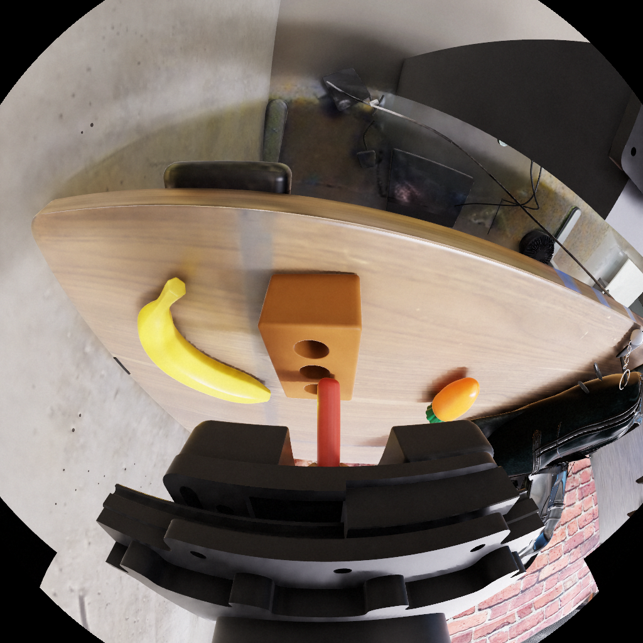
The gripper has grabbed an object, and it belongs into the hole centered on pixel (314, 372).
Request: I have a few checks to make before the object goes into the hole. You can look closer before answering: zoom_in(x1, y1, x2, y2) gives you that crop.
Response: zoom_in(240, 340, 400, 500)
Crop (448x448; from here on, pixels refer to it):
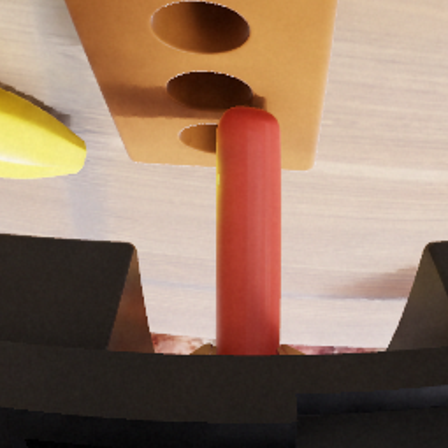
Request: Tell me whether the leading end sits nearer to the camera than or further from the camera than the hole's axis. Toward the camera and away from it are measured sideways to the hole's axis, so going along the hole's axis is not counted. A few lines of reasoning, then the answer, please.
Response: Leading end at [248, 111], hole at [209, 92]
Gap along the axis ≈ 1.7 mm
Pushed straight in, it lands at [248, 105]
Its miss has a component of 9.9 px further from the camera
Scale that way ≈ 1.91 px/mm
Offset = 9.9 / 1.91 = 5.2 mm
=> Further
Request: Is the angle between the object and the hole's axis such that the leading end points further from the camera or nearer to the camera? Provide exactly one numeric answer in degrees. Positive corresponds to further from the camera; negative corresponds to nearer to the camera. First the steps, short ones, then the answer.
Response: If it were straight, the object would be seen about 64° from end-on
It's seen about 65° from end-on
Its tail end leans 65 - 64 = 1° further from the camera, so its leading end points nearer to the camera
=> -1
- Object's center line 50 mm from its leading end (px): [230, 320]
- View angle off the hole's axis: 63°
